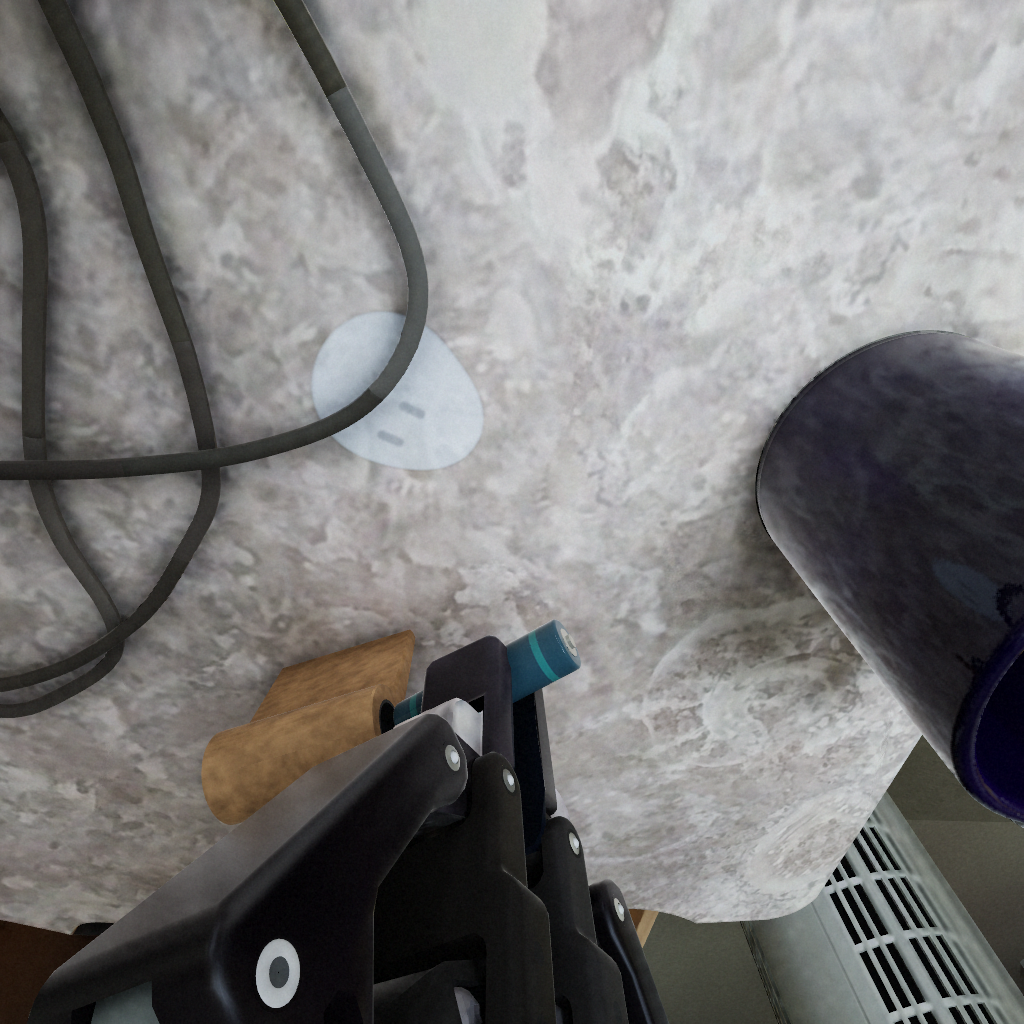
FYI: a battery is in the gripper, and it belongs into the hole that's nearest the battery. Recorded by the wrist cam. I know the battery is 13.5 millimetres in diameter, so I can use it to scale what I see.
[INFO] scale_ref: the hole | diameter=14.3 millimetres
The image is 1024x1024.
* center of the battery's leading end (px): (406, 728)
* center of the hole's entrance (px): (391, 729)
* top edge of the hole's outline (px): (385, 702)
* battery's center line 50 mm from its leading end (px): (570, 641)
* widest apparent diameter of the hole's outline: 56 px
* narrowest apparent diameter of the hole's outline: 19 px
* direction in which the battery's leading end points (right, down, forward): [-0.84, 0.50, 0.20]

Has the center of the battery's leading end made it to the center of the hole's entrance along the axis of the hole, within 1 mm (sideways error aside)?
no
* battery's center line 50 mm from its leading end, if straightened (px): (589, 675)
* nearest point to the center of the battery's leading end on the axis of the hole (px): (409, 724)
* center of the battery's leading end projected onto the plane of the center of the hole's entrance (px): (388, 733)

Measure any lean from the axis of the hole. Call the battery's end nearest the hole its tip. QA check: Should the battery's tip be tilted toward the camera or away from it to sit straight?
The tip should be tilted 10° toward the camera.

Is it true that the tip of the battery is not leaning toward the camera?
Yes

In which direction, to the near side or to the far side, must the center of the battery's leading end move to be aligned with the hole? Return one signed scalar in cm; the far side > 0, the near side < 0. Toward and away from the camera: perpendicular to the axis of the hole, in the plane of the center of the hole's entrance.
+0.27

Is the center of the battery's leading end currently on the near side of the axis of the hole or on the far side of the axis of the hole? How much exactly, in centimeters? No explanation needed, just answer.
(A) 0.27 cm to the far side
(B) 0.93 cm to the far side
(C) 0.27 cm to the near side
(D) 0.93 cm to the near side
C
